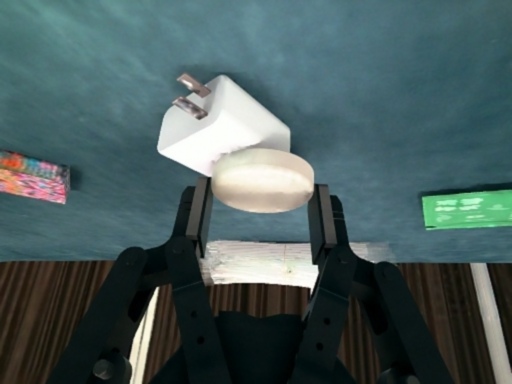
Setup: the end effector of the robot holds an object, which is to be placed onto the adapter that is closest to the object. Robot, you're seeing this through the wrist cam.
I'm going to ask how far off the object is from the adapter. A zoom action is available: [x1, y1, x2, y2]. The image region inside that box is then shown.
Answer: [90, 10, 390, 310]
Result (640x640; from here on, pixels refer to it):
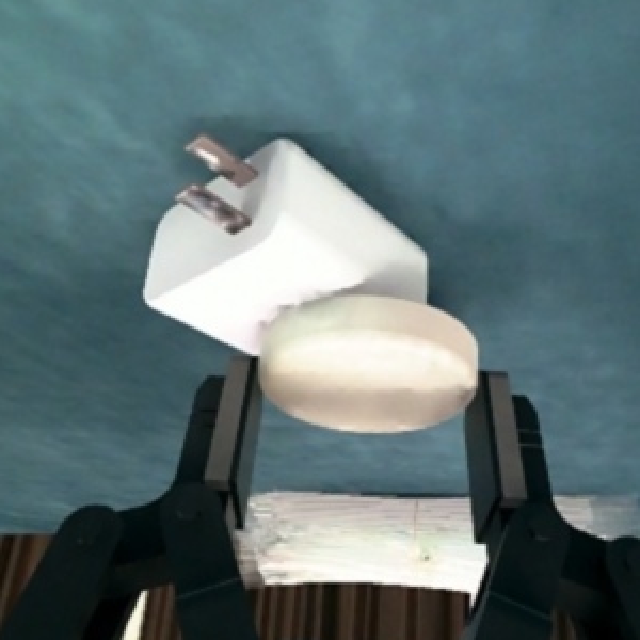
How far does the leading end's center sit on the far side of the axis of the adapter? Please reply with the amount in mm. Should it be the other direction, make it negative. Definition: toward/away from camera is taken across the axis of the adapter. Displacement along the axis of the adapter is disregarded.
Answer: 7.5
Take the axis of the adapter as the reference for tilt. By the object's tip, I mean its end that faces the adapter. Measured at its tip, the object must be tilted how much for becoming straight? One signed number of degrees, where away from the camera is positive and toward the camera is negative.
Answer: -2.3°
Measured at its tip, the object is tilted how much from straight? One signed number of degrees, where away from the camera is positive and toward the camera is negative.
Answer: +2.3°
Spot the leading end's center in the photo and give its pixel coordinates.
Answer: [368, 352]
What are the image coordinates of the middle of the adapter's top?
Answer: [284, 325]
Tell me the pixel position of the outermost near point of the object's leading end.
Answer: [380, 293]
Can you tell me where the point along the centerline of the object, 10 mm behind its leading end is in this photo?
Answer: [366, 388]
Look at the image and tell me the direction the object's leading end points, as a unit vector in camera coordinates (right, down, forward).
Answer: [0.05, -0.90, 0.42]
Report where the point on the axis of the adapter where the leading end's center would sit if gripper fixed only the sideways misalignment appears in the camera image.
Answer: [283, 332]
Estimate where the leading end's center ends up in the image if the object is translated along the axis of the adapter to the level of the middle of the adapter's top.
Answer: [369, 345]
